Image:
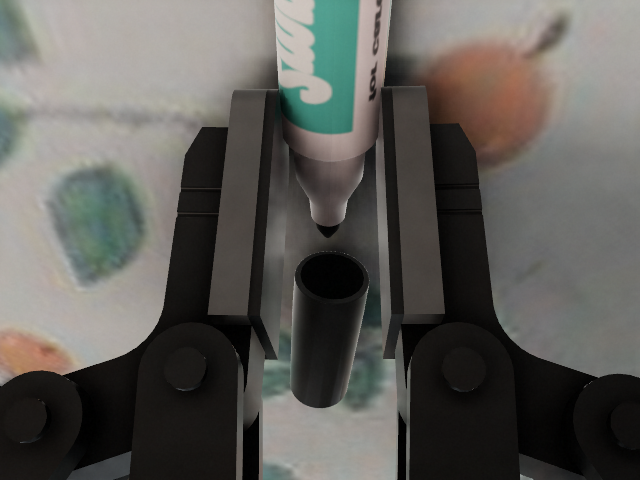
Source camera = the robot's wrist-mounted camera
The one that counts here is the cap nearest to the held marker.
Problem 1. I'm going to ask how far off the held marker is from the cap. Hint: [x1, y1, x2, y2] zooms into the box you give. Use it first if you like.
[220, 120, 470, 370]
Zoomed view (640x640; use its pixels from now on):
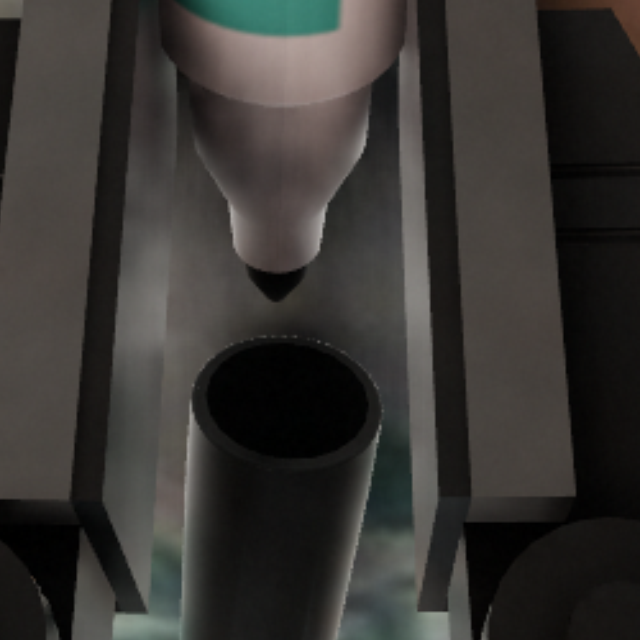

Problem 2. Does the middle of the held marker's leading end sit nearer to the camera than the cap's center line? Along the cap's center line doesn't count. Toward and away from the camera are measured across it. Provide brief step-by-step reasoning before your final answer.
Leading end at (275, 294), cap at (287, 399)
Gap along the axis ≈ 8.7 mm
Pushed straight in, it lands at (266, 375)
Its miss has a component of 21.0 px further from the camera
Scale that way ≈ 8.81 px/mm
Offset = 21.0 / 8.81 = 2.4 mm
Answer: No

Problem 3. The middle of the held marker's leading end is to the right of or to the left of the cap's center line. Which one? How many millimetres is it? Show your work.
Leading end at (275, 294), cap at (287, 399)
Gap along the axis ≈ 8.7 mm
Pushed straight in, it lands at (266, 375)
Its miss has a component of 23.3 px to the left
Scale that way ≈ 12.55 px/mm
Offset = 23.3 / 12.55 = 1.9 mm
Answer: 1.9 mm left

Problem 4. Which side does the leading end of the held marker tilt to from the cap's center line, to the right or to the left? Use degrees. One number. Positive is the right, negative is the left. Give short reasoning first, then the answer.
Leading end at (275, 294)
20 mm back along its center line: (280, 98)
If it were straight, that would be at (300, 76)
The difference has a component of 16.9 px to the left
At about 14.71 px/mm, that's 16.9 / 14.71 = 1.1 mm
Its tail end leans asin(1.1 / 20) = 3° that way, so its leading end points to the right
Answer: +3

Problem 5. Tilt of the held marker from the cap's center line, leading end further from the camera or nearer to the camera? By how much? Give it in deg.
8° further

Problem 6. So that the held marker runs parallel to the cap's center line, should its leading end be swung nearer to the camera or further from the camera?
Nearer
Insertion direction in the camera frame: [-0.08, 0.74, 0.67]
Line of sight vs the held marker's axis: 41°
